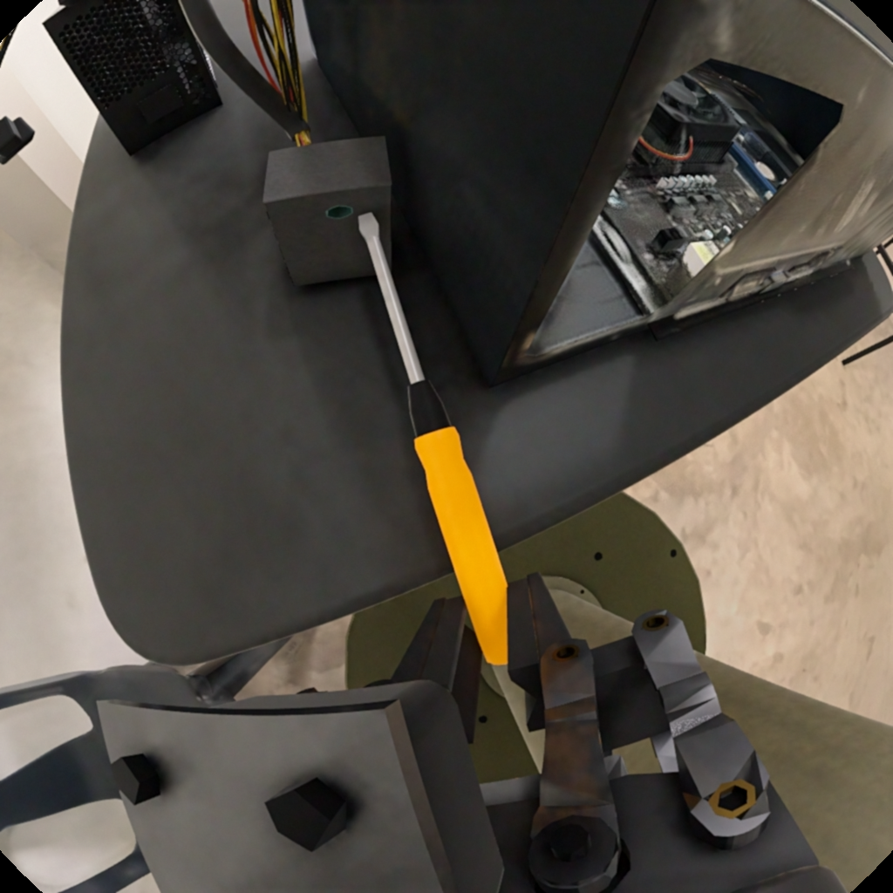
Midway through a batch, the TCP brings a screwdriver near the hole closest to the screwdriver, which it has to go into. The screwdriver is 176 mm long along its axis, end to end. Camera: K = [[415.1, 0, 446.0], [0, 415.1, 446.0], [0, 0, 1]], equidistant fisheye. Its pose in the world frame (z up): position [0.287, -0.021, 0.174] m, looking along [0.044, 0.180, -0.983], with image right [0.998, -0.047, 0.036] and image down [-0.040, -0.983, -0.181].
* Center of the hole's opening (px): (339, 212)
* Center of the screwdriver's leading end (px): (365, 214)
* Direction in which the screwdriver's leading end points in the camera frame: [-0.31, -0.95, 0.04]
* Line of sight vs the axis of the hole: 46.0°
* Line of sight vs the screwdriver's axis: 53.5°
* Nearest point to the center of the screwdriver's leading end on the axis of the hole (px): (339, 216)
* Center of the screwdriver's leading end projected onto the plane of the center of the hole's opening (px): (364, 210)

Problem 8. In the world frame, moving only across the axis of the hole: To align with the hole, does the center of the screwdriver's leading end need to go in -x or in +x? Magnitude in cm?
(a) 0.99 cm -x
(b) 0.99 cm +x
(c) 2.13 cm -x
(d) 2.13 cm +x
a

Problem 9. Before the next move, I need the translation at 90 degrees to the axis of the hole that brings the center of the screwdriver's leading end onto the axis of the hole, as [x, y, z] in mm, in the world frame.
[-9.9, -1.2, 1.8]

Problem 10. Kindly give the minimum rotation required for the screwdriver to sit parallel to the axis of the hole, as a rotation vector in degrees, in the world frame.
[-7, -1, -9]

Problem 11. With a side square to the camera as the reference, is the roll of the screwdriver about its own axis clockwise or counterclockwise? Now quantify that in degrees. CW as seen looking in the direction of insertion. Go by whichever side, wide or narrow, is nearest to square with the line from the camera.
Clockwise, 1.0°

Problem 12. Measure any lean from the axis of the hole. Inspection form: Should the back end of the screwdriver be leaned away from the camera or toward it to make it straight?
The back end should be leaned 5.8° toward the camera.

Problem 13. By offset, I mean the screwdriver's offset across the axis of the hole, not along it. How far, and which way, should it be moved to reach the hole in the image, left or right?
10.1 mm left

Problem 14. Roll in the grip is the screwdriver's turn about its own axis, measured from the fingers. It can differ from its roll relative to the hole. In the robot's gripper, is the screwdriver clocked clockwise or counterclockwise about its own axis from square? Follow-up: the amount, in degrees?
Clockwise, 10.2°

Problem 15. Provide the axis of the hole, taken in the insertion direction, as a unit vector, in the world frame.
[-0.12, 0.99, 0.00]

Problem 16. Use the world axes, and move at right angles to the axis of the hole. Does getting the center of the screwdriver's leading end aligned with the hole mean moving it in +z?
Yes
